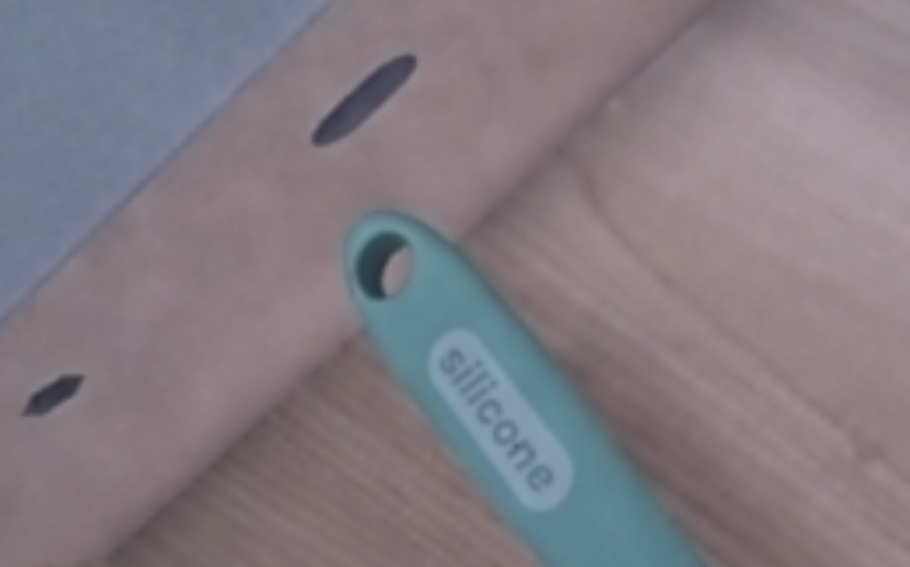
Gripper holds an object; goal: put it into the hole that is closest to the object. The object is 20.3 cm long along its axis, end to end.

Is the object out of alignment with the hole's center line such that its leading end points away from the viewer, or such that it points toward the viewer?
away

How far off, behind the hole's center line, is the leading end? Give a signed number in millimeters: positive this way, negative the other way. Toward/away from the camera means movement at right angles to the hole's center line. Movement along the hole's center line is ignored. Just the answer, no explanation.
-5.1

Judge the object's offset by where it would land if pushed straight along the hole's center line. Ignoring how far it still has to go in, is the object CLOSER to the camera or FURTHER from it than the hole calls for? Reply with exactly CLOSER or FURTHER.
CLOSER

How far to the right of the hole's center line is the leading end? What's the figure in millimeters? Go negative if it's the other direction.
-8.9

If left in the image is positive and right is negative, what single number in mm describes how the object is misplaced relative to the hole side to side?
+8.9 mm

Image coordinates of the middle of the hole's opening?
(364, 100)

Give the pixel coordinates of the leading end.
(361, 224)

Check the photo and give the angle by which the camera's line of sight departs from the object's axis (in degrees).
55

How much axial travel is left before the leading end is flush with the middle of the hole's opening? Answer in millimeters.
13.6 mm

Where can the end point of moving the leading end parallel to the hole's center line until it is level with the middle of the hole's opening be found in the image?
(292, 134)
